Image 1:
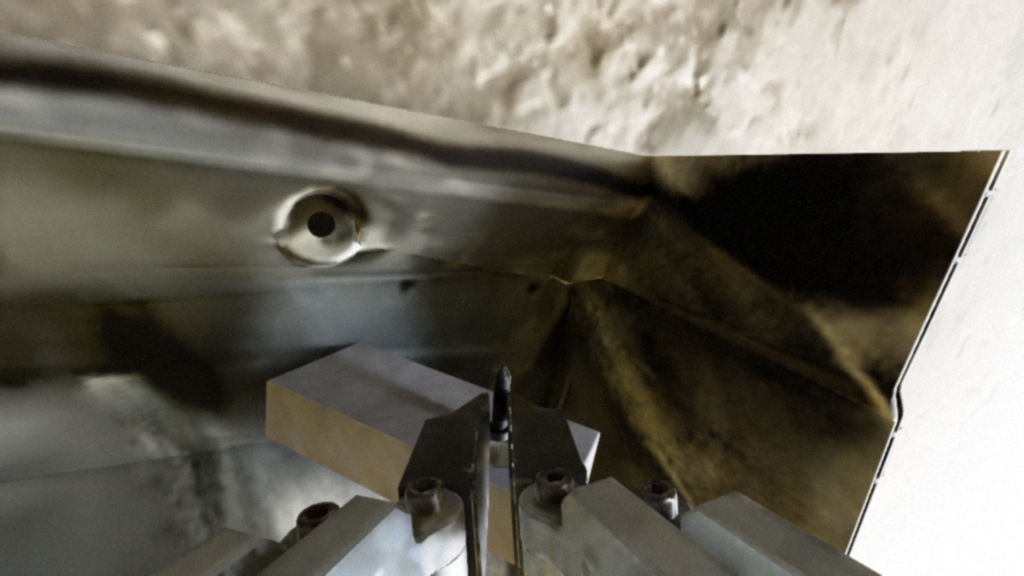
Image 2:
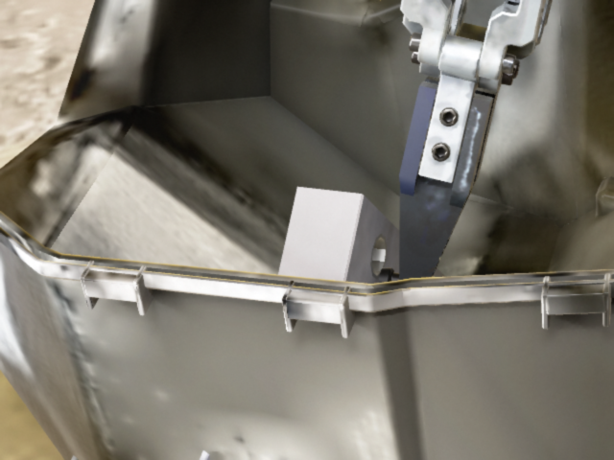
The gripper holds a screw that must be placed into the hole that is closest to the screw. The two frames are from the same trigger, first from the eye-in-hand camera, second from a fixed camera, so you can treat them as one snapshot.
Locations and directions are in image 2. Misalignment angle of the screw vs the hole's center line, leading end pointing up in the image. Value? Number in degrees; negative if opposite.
-1.3
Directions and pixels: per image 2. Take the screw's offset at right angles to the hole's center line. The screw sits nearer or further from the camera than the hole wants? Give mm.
Further, 1.6 mm.
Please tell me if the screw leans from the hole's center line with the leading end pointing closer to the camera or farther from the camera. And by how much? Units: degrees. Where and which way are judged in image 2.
5.4° closer
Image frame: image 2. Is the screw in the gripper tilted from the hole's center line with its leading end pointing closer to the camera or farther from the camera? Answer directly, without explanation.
closer
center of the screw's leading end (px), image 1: (498, 434)
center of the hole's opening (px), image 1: (498, 452)
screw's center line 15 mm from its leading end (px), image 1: (501, 388)
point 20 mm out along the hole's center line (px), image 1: (510, 388)
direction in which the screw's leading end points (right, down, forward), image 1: [-0.07, 0.96, 0.28]
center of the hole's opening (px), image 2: (378, 256)
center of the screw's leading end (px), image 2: (381, 279)
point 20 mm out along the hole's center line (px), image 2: (444, 264)
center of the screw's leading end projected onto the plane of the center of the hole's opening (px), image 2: (377, 278)
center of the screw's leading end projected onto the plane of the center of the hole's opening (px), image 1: (497, 438)
